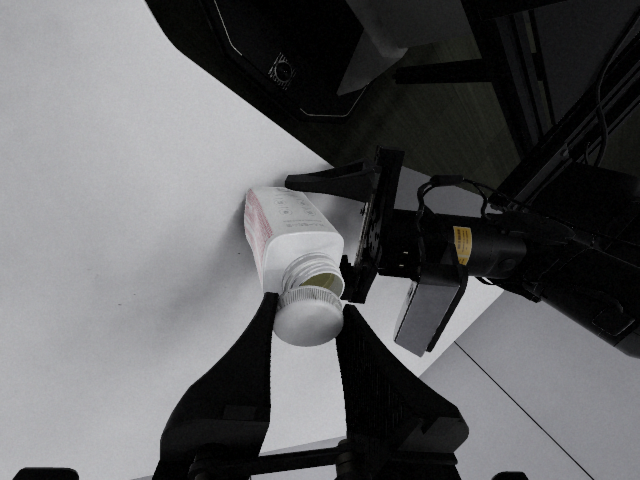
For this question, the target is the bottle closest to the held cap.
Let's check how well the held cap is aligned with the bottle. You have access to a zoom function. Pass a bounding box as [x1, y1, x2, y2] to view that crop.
[220, 220, 380, 380]
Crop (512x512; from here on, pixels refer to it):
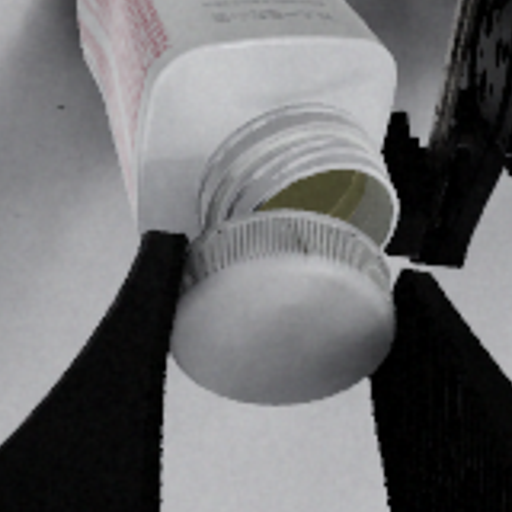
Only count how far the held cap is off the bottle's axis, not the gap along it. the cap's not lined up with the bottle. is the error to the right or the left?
to the left
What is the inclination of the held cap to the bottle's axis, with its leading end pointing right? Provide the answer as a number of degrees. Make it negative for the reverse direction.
19
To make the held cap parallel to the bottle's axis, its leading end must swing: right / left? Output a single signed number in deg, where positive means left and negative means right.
19
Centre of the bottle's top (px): (318, 237)
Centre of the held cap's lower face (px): (280, 288)
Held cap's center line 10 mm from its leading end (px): (281, 335)
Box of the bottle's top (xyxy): [231, 163, 399, 304]
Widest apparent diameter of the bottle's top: 183 px
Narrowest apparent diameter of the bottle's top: 120 px
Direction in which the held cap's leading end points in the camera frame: [-0.06, -0.55, 0.83]
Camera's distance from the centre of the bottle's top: 15.1 cm
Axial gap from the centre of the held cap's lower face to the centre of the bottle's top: 9 mm
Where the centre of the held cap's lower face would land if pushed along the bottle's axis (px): (265, 255)
